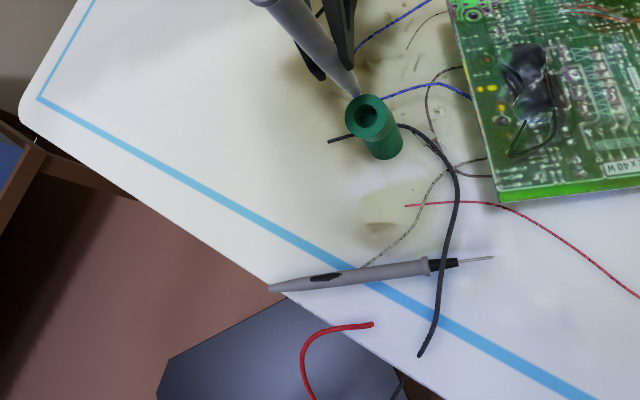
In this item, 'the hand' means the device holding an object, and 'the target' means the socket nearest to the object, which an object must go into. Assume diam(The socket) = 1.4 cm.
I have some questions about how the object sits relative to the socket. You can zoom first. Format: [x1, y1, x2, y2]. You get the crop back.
[300, 50, 400, 150]
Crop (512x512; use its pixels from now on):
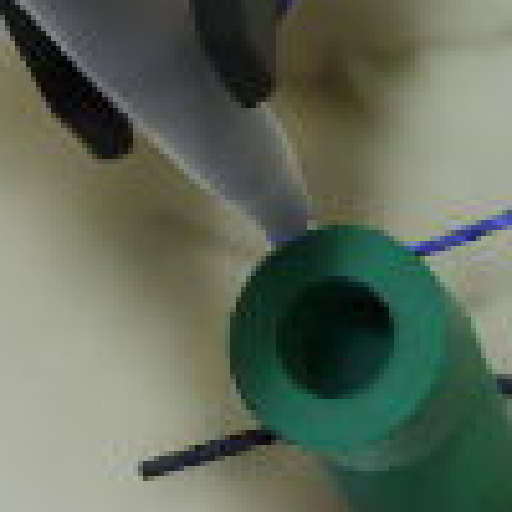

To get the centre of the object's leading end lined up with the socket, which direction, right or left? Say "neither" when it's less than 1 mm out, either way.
right

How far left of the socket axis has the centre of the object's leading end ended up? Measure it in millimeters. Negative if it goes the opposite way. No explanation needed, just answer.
4.2

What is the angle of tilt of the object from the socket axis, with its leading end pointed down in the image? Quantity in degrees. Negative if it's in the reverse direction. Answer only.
3

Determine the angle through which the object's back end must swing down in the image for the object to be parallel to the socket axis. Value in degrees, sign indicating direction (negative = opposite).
3

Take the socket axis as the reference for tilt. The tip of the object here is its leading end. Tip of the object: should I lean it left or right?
Right.

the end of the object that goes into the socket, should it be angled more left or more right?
right

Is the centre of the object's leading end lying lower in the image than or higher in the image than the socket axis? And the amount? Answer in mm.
13.4 mm higher

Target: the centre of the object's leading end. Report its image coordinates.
(288, 214)

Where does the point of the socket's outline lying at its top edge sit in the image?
(335, 277)

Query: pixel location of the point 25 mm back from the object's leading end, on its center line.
(235, 150)

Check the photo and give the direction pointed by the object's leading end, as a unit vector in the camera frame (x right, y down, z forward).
[0.31, -0.03, 0.95]

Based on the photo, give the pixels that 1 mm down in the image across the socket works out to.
8.6

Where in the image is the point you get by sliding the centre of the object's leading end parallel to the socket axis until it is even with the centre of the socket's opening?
(300, 225)

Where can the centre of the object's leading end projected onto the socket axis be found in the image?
(323, 330)

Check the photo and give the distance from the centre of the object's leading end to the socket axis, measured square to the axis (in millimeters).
14.0
